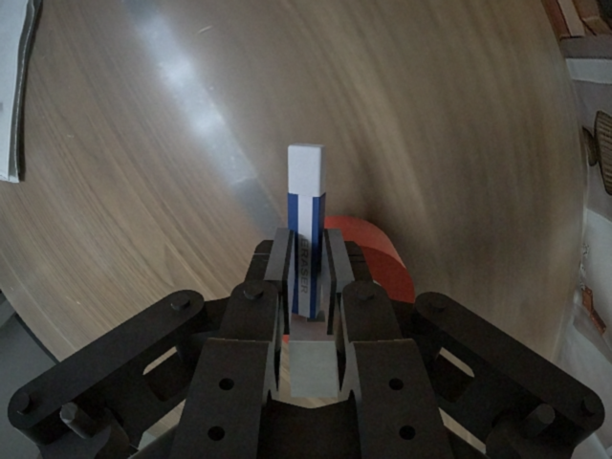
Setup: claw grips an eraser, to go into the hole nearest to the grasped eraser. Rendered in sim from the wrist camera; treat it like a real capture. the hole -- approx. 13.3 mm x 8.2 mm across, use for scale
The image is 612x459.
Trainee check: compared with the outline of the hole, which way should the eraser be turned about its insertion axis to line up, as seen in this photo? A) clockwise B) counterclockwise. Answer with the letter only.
B

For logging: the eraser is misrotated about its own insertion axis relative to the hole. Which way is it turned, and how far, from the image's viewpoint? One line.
clockwise 21 degrees

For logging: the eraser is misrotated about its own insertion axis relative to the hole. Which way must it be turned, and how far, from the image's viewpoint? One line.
counterclockwise 21 degrees

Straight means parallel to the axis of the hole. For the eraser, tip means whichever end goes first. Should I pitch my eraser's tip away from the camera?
No.

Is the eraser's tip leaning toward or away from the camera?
It's leaning away from the camera.

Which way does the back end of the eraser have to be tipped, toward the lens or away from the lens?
Away from the lens

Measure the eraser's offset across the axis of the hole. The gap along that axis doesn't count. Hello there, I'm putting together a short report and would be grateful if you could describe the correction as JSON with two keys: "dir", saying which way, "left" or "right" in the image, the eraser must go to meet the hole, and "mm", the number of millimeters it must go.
{"dir": "right", "mm": 7.2}

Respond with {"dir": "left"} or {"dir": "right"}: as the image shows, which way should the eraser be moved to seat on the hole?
{"dir": "right"}

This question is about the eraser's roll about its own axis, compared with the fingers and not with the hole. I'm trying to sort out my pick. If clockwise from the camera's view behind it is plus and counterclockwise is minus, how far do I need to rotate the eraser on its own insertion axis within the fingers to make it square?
-22°

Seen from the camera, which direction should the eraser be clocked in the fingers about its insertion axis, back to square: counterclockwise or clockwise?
counterclockwise

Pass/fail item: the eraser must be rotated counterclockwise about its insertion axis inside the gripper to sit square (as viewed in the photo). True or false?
True
